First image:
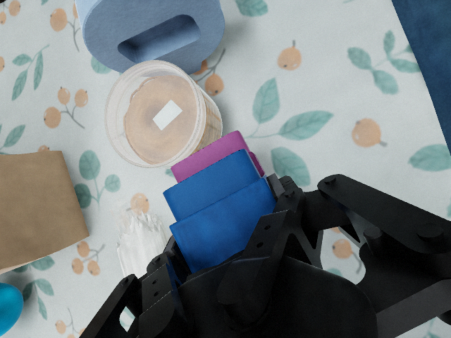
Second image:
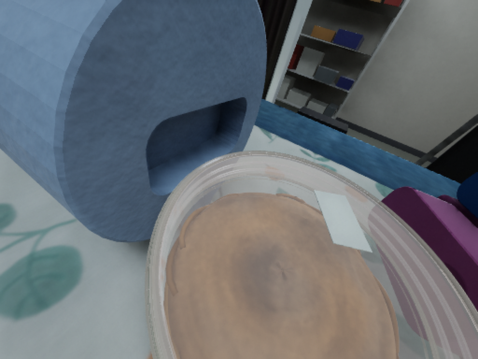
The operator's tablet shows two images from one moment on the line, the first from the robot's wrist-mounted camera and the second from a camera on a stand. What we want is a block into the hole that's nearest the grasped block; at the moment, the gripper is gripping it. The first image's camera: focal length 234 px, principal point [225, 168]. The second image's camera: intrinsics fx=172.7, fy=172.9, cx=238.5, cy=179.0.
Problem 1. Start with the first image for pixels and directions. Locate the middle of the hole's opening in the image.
[160, 41]
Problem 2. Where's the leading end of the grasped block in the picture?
[205, 150]
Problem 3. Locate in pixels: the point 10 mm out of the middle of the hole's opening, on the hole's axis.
[163, 53]
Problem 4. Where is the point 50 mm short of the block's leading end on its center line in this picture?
[236, 209]
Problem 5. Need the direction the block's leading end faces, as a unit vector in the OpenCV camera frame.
[-0.46, -0.89, 0.09]
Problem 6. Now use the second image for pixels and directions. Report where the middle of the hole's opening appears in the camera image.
[209, 141]
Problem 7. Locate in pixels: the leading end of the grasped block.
[408, 245]
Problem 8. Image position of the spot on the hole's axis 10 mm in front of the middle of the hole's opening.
[227, 150]
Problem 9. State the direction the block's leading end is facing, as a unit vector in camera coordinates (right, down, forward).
[-0.91, -0.40, 0.07]
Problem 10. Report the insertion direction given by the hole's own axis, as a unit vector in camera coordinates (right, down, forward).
[-0.83, -0.49, 0.25]
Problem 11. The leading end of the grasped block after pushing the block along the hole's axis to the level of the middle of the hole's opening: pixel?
[221, 143]
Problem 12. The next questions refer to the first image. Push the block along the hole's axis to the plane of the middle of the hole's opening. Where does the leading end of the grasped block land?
[176, 39]
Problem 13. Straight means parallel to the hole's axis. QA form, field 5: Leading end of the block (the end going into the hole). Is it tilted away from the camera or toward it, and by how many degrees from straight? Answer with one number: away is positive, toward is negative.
2.2°
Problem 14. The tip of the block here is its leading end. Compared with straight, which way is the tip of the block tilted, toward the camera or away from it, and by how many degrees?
Away from the camera, 2.2°
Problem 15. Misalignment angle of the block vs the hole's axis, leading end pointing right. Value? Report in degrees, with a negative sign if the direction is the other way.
-12.1
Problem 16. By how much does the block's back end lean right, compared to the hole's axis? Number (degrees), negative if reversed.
12.1
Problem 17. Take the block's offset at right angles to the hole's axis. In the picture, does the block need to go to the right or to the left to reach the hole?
It needs to go to the left.
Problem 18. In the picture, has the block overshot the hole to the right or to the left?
It has overshot to the right.
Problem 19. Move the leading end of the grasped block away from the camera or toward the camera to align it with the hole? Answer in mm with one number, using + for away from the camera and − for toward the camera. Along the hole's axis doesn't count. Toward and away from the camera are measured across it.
-1.5
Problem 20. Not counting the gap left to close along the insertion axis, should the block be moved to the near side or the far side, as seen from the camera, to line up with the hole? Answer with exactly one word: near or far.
near
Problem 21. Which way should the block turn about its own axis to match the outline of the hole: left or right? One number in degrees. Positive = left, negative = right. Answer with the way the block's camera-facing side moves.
2.8
